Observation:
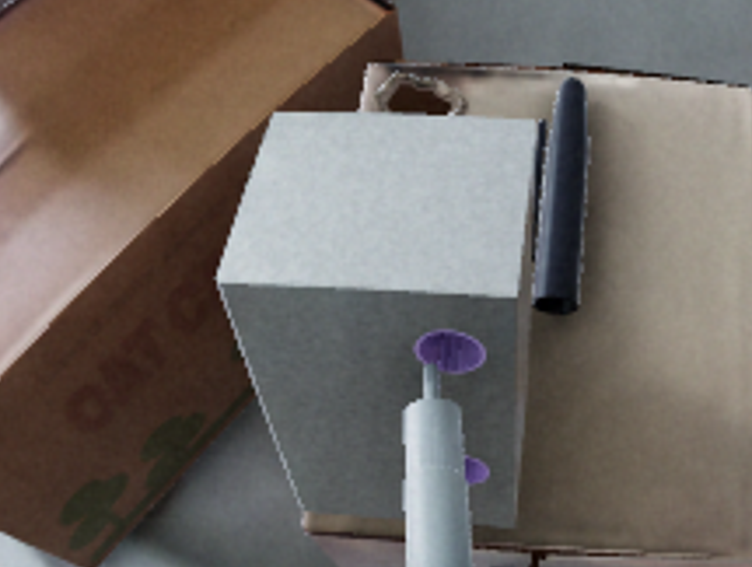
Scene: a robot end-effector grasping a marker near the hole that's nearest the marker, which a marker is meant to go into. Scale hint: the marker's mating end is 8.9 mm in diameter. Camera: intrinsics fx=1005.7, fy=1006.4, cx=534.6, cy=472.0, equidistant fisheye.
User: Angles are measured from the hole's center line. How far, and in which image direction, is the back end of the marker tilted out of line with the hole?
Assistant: 9° to the right

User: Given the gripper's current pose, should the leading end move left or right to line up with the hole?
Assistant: right
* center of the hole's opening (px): [450, 352]
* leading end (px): [430, 364]
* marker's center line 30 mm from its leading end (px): [438, 530]
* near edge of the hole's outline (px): [453, 333]
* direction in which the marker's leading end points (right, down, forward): [-0.09, -0.88, 0.47]
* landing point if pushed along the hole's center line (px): [433, 347]
